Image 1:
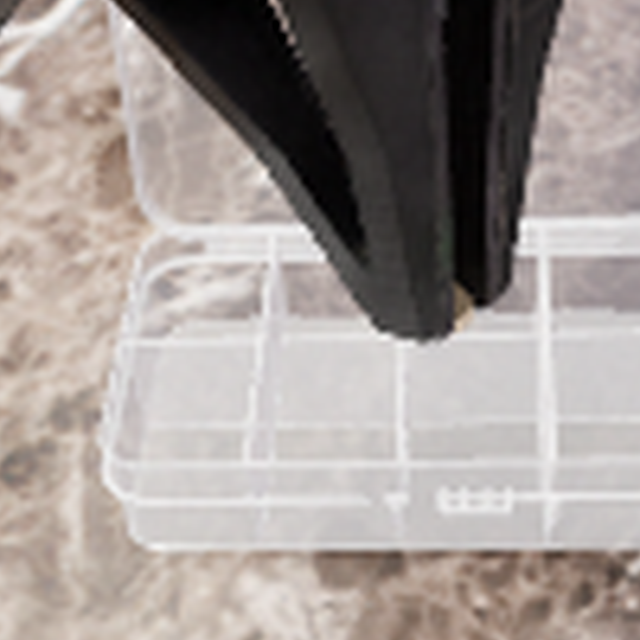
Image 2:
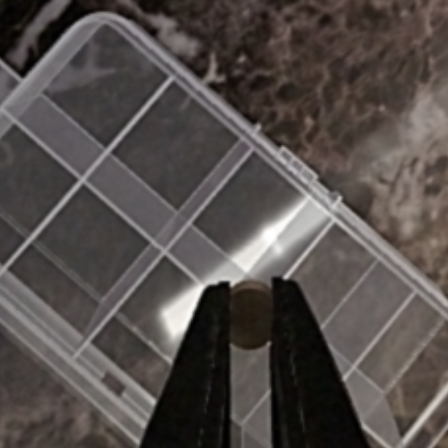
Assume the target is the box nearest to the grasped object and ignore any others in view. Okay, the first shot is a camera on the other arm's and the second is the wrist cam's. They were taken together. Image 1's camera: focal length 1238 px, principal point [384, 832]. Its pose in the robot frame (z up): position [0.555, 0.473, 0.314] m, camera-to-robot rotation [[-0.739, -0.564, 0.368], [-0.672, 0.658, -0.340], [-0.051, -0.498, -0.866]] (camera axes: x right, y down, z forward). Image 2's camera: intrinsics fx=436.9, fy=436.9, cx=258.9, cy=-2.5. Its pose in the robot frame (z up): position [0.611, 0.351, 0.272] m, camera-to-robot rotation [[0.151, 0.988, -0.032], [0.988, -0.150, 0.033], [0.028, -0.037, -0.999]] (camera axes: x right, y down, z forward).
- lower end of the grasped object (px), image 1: [437, 321]
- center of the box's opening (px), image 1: [475, 396]
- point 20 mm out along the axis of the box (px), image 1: [477, 291]
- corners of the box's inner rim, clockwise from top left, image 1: [405, 337], [545, 334], [551, 460], [401, 462]
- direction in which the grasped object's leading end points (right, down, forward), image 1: [0.05, 0.49, 0.87]
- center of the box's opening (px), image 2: [250, 235]
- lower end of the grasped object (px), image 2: [249, 304]
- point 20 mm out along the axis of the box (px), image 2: [250, 290]
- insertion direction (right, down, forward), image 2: [-0.03, 0.04, 1.00]
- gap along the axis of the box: 9.0 mm
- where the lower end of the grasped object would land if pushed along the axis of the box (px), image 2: [249, 278]
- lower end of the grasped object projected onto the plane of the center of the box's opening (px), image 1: [438, 366]

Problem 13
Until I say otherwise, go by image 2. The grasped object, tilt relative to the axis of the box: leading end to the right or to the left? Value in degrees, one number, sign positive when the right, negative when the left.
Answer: 0

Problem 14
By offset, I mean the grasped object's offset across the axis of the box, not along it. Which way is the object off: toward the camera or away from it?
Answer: Away from the camera, 9.8 mm.

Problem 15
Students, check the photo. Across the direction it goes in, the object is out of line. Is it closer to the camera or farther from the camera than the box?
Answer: Farther
